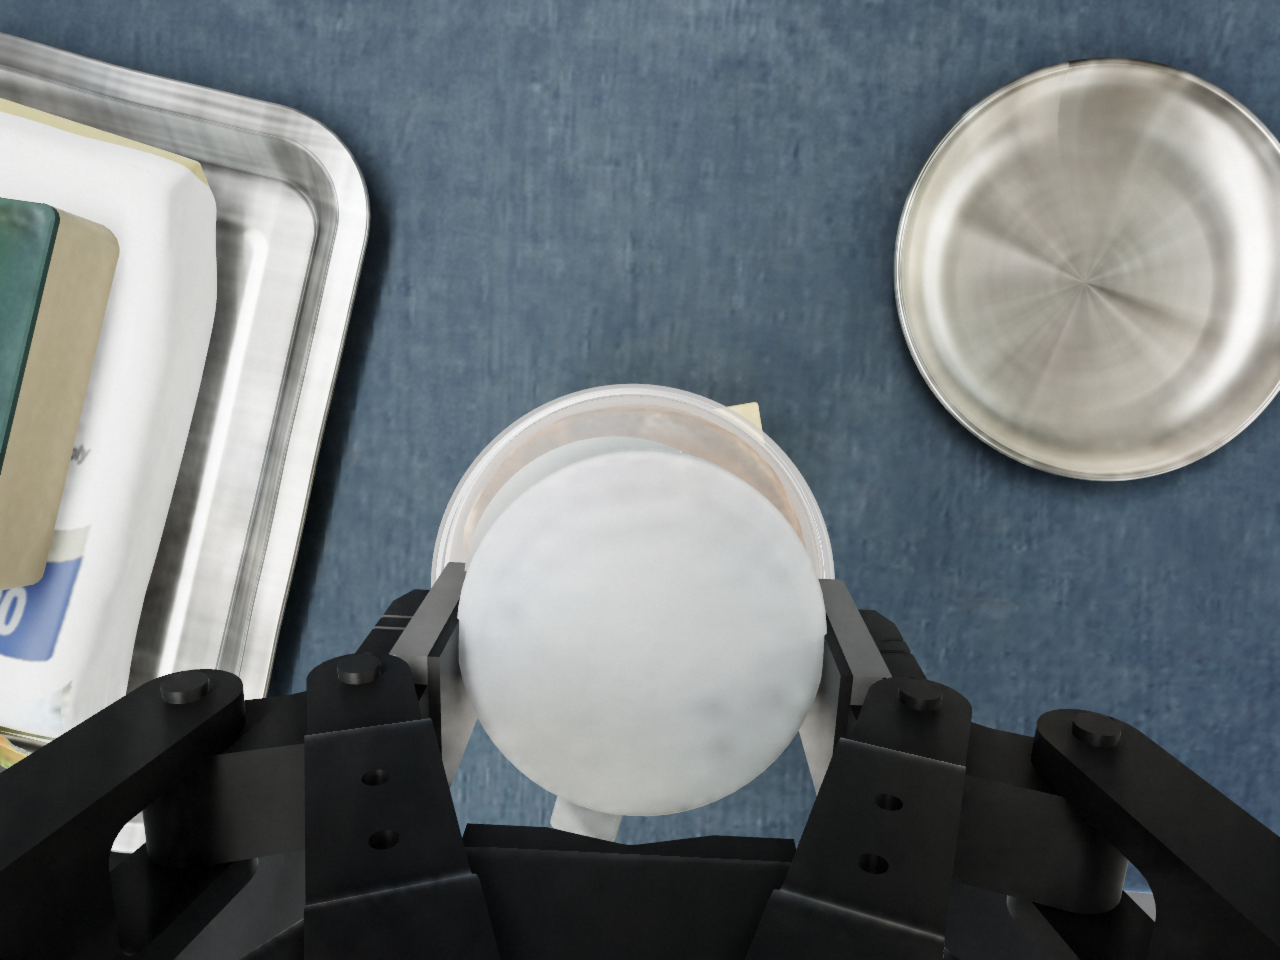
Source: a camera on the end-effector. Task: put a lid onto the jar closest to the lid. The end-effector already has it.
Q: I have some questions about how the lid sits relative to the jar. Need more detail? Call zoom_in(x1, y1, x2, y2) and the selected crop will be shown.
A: zoom_in(320, 290, 920, 890)
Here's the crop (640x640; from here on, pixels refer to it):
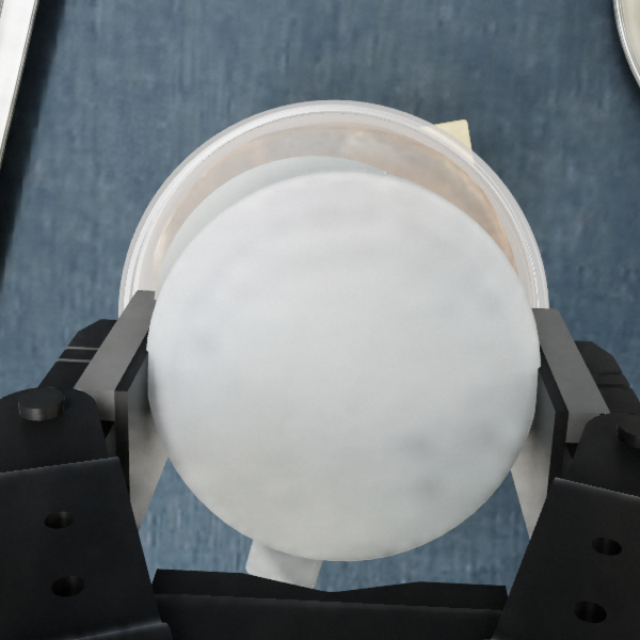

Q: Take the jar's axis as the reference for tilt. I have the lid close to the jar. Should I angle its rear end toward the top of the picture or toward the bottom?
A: Top

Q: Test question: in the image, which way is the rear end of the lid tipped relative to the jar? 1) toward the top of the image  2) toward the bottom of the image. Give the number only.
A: 2

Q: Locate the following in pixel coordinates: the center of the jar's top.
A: [315, 318]

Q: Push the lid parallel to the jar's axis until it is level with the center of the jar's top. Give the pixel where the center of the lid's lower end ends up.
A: [343, 344]

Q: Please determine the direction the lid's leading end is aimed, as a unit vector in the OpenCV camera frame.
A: [0.01, -0.07, 1.00]

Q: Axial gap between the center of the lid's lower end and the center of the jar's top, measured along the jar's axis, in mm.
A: Hard to tell from nearly end-on: roughly 0 to 11 mm. A look from the side would settle it.

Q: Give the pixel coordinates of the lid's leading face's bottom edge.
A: [343, 533]

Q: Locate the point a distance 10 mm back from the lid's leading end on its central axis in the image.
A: [342, 369]

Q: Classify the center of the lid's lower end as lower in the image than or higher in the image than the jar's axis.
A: lower

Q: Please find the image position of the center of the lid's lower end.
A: [343, 353]

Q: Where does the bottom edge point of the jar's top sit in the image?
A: [315, 482]
